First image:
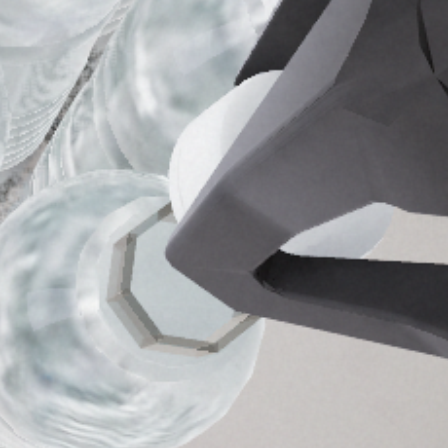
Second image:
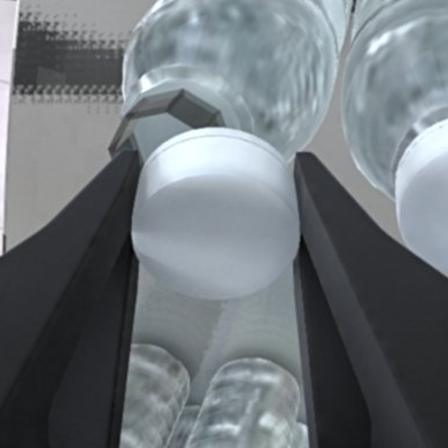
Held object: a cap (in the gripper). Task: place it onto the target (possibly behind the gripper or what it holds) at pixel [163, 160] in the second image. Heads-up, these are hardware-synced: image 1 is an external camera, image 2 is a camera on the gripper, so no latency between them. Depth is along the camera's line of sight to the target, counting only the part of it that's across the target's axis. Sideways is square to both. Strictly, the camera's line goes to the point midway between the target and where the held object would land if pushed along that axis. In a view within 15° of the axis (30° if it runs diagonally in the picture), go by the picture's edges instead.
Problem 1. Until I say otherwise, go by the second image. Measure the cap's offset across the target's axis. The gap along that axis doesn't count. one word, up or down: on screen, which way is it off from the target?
down
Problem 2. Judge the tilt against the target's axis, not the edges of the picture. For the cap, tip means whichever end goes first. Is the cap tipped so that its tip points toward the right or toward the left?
Its tip points toward the left.
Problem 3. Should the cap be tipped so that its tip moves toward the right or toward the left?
Its tip should move toward the right.
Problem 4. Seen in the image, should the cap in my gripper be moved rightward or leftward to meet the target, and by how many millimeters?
Leftward, 12.2 mm
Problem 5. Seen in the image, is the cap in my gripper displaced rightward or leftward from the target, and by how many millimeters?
Rightward, 12.2 mm
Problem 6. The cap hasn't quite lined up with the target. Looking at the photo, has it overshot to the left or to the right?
It has overshot to the right.
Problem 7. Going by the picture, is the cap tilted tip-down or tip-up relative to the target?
tip-up
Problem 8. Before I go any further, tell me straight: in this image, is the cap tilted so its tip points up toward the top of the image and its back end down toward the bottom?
Yes
